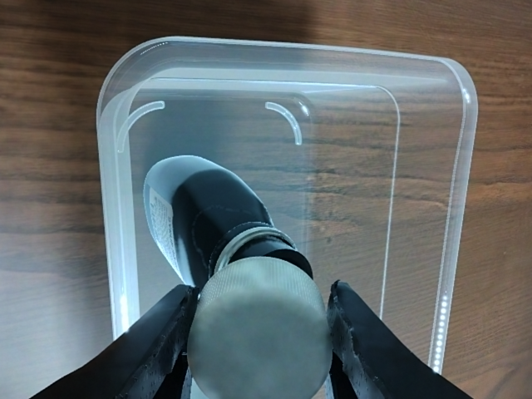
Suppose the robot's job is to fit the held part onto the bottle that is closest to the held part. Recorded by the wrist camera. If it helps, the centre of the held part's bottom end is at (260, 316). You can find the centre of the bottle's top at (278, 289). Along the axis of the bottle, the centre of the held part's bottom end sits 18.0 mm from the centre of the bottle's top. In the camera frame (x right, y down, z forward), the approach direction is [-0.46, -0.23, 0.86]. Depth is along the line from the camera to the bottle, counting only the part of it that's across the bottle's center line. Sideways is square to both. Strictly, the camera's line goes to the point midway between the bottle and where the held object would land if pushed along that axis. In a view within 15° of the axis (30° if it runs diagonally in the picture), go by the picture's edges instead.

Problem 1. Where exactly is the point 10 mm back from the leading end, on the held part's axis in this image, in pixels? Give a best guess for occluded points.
(260, 341)
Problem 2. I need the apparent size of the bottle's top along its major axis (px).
85 px
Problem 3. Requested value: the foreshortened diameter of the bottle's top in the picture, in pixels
65 px
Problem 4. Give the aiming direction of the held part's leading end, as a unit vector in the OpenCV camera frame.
[0.00, -0.23, 0.97]
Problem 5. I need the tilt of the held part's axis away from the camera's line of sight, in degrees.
29°
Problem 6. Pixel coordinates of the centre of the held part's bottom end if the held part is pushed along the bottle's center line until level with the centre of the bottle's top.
(230, 284)
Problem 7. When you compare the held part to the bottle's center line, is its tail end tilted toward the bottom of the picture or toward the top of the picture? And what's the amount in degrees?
Down, 19°
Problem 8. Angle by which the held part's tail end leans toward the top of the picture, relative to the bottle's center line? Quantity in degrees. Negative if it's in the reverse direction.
-19
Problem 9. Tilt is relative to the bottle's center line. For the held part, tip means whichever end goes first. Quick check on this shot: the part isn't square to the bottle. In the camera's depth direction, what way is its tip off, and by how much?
Away from the camera, 20°
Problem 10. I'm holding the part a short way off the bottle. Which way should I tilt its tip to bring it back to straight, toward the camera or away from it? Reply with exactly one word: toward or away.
toward
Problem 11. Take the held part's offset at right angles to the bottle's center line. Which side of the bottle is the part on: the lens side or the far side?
the lens side
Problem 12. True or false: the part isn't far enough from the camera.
True
